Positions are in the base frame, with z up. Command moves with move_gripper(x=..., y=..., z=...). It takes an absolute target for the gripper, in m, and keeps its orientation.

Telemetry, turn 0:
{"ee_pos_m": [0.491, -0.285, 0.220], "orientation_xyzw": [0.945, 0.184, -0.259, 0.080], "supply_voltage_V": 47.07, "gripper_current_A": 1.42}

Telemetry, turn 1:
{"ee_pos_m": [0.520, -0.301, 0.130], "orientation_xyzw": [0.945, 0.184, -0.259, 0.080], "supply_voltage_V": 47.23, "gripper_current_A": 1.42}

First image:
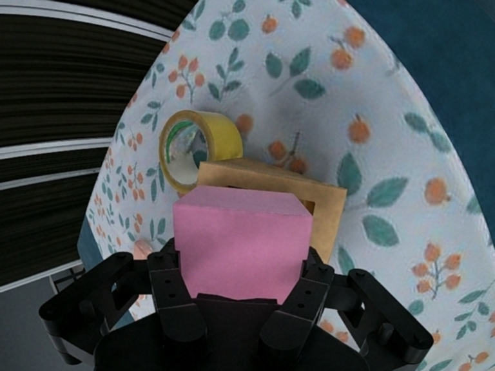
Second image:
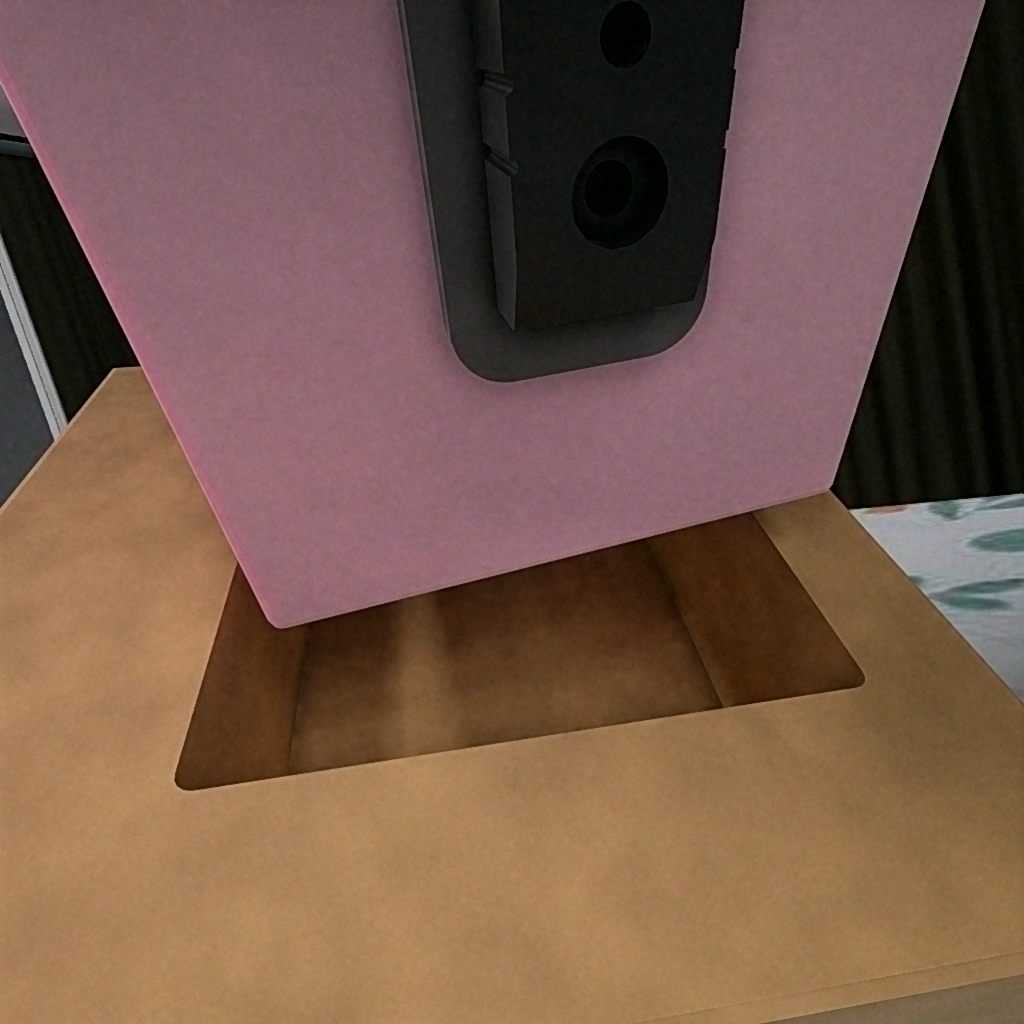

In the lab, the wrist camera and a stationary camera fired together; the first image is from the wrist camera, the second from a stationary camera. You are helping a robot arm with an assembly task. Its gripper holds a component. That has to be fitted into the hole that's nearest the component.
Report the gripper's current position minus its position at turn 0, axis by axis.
[0.029, -0.016, -0.090]
